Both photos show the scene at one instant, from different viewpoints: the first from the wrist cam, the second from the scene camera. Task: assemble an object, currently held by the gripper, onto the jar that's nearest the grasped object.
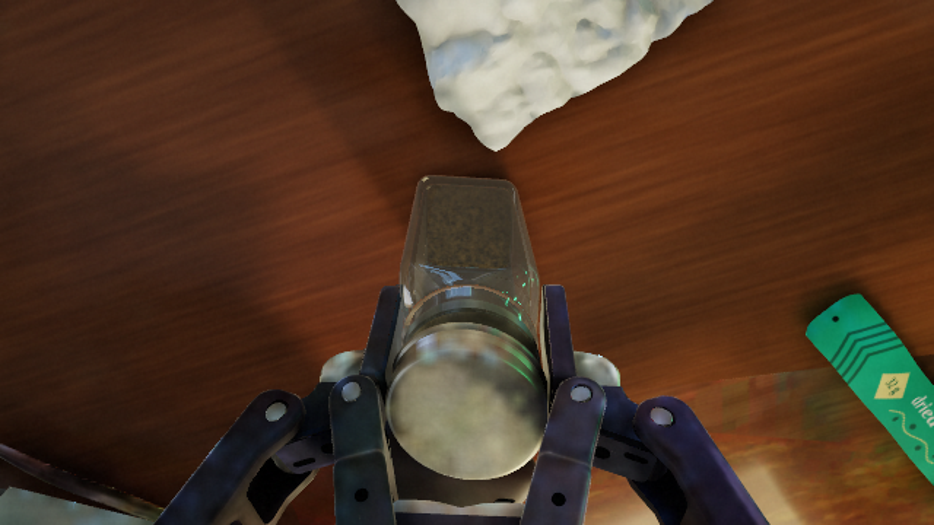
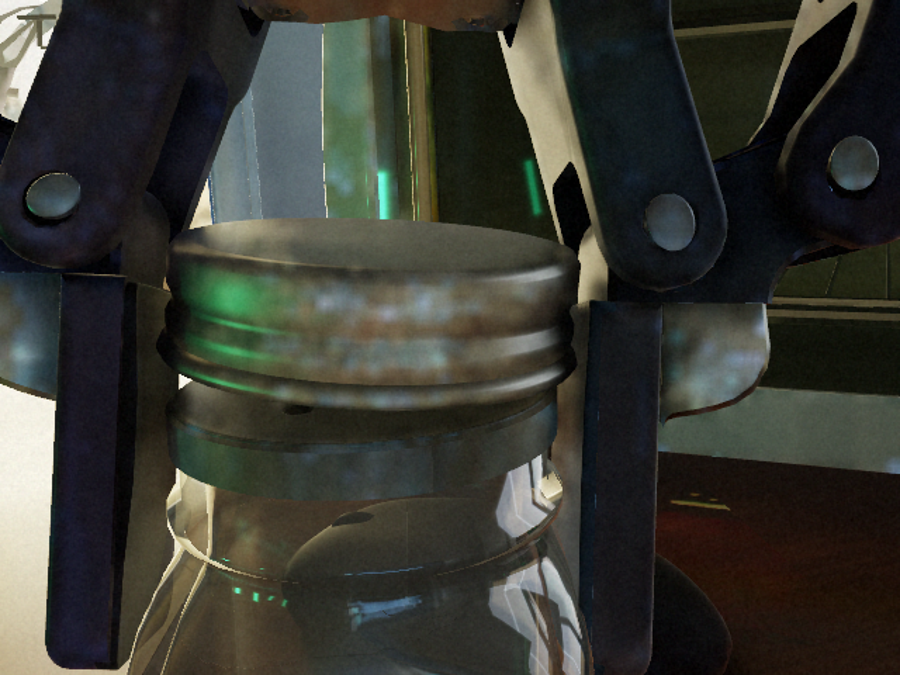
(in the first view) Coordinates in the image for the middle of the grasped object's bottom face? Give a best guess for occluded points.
(469, 390)
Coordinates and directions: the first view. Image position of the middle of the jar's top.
(470, 372)
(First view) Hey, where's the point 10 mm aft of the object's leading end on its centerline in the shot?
(468, 414)
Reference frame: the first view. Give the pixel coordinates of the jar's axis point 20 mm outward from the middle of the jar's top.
(473, 421)
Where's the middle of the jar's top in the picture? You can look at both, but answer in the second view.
(363, 381)
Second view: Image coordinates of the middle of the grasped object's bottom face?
(367, 348)
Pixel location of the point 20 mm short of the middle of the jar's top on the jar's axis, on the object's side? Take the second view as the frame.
(350, 192)
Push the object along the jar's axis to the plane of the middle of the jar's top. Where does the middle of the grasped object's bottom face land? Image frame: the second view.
(369, 371)
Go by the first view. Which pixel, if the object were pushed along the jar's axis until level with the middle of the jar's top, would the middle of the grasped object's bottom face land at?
(469, 384)
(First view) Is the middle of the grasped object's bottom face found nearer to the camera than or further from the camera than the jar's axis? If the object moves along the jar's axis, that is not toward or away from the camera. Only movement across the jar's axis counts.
Further
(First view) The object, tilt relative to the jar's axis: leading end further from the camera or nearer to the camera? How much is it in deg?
Further, 1°
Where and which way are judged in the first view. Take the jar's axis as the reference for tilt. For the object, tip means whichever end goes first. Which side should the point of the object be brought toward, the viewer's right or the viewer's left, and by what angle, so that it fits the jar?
The viewer's left, 5°
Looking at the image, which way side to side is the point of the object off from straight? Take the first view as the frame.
Right
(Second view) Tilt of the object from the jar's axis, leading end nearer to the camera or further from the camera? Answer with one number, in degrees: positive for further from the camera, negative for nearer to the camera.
1
